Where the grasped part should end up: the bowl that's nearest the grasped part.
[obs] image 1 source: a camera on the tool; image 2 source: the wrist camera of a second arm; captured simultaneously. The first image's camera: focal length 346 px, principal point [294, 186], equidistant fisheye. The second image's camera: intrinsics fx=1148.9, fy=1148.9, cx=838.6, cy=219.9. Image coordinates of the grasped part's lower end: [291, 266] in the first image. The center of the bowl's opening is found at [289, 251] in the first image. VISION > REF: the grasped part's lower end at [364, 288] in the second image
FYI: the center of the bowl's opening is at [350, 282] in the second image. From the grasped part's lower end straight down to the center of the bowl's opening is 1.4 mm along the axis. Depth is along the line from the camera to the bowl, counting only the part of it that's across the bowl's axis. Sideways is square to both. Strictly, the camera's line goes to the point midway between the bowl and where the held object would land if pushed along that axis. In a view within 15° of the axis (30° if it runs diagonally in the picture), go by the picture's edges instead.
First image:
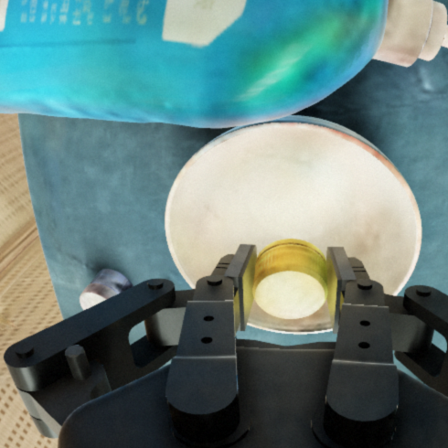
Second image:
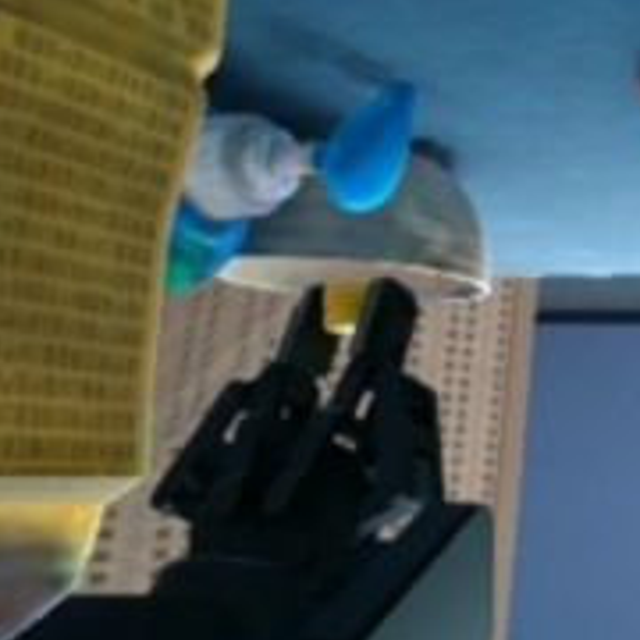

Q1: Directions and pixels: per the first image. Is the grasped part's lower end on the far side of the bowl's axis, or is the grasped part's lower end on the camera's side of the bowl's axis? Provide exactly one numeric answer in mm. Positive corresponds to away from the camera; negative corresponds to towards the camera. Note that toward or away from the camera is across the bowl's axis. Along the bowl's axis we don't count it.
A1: 7
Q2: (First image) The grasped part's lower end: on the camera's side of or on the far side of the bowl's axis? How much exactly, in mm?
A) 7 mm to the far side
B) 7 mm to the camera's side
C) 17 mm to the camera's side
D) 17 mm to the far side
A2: A
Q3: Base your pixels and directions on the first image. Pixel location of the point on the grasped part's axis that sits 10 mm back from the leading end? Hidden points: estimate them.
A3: [290, 282]
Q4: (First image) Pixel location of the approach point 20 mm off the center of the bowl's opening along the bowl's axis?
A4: [285, 282]
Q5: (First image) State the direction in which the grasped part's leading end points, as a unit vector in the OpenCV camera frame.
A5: [0.01, -0.46, 0.89]
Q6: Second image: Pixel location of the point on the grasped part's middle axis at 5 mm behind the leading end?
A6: [363, 299]
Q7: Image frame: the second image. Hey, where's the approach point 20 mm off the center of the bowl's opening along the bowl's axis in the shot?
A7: [344, 327]
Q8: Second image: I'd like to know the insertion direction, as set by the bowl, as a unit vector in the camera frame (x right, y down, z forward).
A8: [0.03, -0.98, 0.22]
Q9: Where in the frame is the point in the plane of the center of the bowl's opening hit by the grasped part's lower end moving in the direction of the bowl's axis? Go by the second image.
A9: [364, 284]
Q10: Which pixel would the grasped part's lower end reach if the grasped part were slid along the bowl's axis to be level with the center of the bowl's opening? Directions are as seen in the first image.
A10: [291, 264]
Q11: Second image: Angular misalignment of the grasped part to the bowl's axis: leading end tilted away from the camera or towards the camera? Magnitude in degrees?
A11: 2.6° away
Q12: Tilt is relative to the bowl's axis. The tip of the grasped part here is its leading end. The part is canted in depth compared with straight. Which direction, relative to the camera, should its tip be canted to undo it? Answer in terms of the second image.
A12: Toward the camera
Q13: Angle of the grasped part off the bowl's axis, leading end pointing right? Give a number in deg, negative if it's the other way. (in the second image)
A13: -3.0
